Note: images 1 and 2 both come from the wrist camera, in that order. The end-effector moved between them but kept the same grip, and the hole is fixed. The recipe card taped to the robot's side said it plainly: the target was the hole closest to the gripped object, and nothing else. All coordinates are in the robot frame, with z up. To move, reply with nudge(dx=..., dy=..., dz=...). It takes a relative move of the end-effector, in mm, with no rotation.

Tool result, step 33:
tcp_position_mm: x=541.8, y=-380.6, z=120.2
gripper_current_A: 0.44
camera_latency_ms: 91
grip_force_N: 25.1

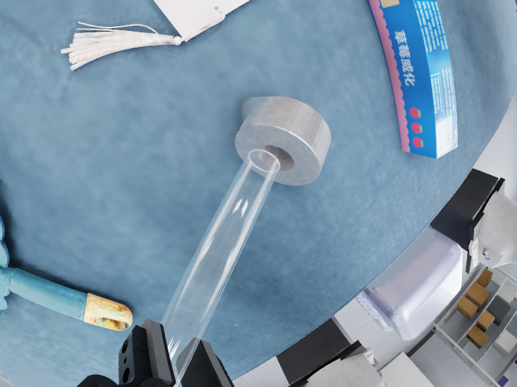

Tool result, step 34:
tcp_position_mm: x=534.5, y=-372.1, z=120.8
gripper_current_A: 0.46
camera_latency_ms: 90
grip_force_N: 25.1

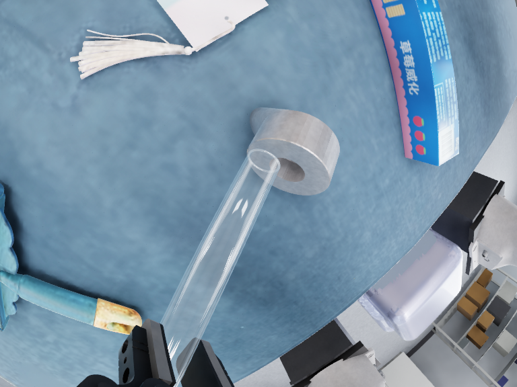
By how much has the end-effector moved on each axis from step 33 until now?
x=-7.3, y=8.5, z=0.6

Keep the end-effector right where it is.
nudge(dx=0.0, dy=0.0, dz=0.0)
